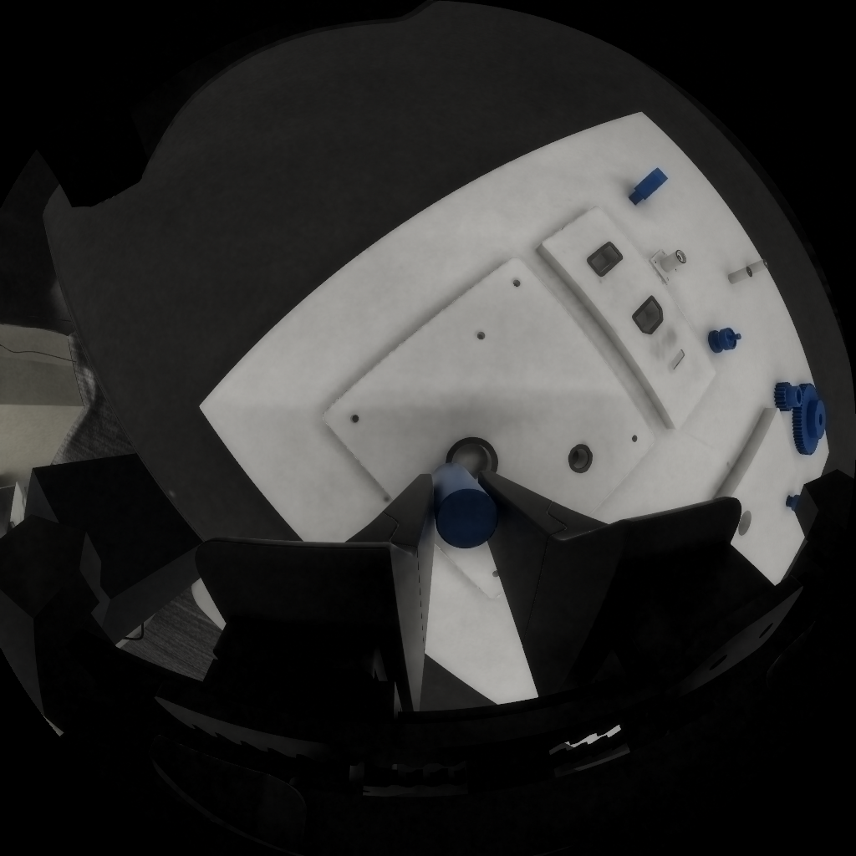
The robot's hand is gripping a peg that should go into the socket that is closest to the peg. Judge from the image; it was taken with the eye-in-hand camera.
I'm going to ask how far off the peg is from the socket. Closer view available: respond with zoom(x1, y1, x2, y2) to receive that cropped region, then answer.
zoom(330, 420, 490, 580)
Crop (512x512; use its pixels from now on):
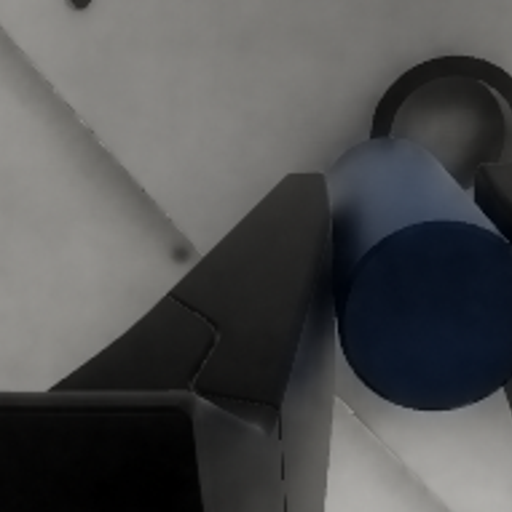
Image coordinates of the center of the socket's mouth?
[454, 141]
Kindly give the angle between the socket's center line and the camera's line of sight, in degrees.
13°
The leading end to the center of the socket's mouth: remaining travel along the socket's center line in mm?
Unclear from nearly end-on: probably 0 to 5 mm. A look from the side would help.
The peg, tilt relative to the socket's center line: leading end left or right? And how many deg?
Right, 1°
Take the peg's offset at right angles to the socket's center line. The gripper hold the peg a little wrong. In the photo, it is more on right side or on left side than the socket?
Left side
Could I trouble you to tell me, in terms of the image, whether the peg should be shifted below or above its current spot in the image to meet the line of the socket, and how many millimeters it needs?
Above, 7.0 mm
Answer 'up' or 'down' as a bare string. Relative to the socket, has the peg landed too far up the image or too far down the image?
down
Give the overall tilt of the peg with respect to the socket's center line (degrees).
1°
